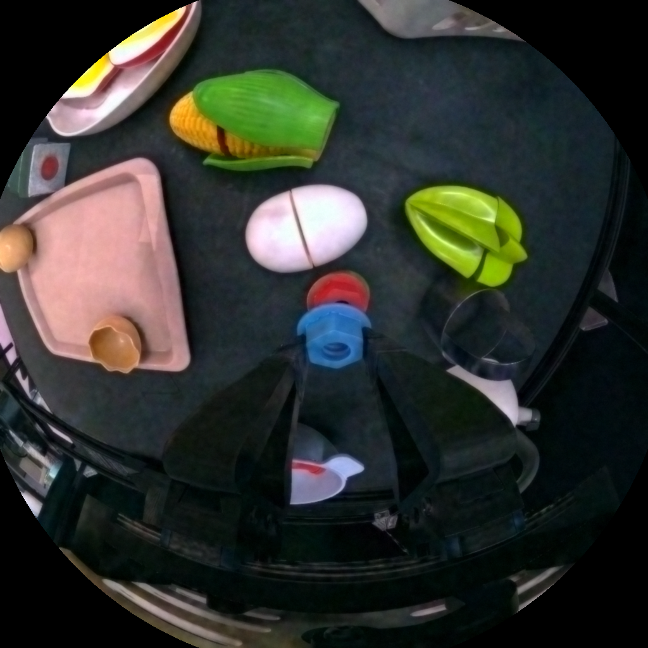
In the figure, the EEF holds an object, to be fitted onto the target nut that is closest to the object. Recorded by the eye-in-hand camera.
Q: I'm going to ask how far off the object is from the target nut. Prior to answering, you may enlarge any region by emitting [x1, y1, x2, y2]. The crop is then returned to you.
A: [280, 270, 400, 390]
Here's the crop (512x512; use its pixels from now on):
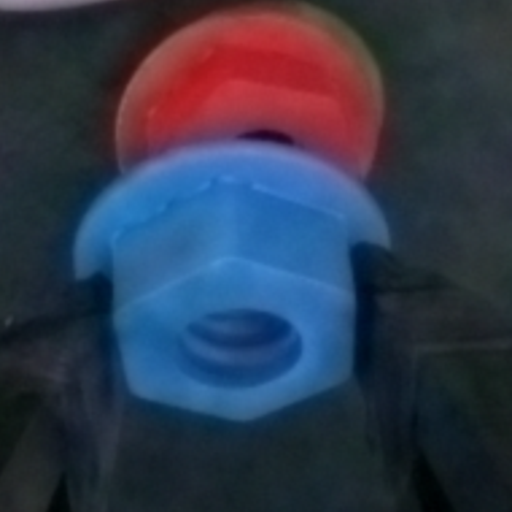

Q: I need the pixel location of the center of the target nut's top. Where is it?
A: (262, 180)

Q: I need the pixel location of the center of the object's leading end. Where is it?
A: (231, 254)

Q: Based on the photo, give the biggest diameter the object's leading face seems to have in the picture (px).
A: 314

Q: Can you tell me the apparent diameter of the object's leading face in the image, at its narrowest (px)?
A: 216

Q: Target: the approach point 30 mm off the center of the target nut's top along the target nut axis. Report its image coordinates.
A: (303, 332)

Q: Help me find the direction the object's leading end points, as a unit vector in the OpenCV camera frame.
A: [-0.02, -0.72, 0.70]

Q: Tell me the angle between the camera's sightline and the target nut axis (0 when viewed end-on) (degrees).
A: 29

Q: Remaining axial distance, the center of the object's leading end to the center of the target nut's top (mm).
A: 12.4 mm

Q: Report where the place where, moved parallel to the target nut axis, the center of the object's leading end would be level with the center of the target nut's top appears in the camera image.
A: (220, 198)

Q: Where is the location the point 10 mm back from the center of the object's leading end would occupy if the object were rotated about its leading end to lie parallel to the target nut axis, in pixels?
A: (241, 307)

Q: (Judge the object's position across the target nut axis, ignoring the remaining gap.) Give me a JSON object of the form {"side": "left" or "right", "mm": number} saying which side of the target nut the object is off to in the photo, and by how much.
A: {"side": "left", "mm": 5.3}

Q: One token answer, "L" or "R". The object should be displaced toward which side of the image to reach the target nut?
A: R

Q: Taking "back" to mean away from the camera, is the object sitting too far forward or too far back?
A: too far back

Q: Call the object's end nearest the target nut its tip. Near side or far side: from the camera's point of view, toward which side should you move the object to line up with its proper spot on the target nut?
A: Near side

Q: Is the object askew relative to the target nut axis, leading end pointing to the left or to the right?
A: Right

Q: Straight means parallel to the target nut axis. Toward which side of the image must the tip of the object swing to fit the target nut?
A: Left

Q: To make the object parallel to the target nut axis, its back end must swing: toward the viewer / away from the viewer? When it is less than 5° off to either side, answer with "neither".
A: Toward

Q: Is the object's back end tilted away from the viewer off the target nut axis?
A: Yes
